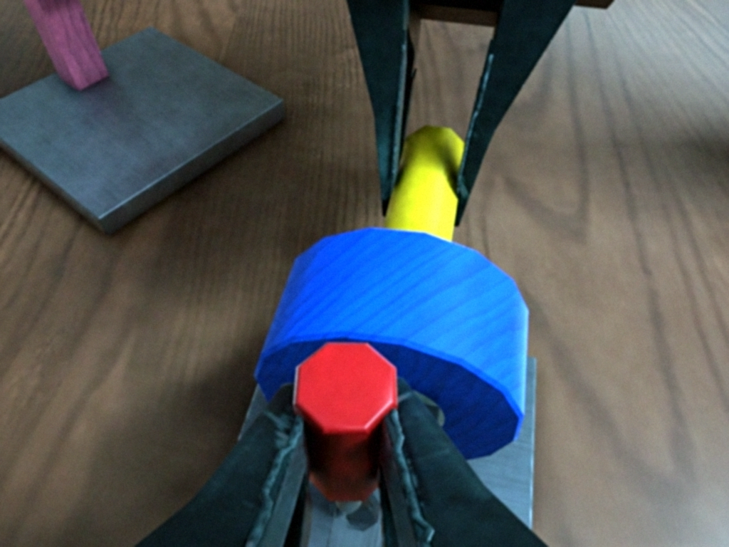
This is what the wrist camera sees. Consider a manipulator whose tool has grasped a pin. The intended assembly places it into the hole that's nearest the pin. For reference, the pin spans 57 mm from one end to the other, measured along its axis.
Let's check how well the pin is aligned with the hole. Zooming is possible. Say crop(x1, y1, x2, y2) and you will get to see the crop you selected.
crop(300, 437, 410, 547)
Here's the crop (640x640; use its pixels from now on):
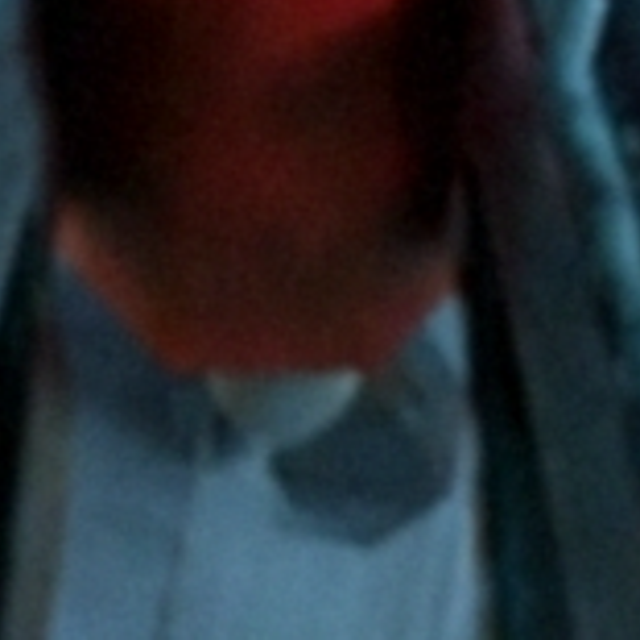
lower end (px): (284, 413)
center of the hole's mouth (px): (348, 418)
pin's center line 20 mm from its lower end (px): (279, 222)
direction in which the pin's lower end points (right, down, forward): [-0.01, 0.64, 0.77]
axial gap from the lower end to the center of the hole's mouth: 2.1 mm
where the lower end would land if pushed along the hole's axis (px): (284, 429)
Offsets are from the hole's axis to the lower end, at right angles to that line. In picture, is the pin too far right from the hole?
No
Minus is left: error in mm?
-2.5 mm
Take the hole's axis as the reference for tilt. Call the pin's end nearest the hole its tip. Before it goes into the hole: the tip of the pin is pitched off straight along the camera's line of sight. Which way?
Toward the lens
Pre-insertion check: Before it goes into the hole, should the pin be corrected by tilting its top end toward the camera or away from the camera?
Its top end should be tilted 2° toward the camera.
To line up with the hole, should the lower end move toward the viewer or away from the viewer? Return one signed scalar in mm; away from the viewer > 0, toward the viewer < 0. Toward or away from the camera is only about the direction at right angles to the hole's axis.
0.3
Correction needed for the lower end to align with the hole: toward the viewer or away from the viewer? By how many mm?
away, 0.3 mm
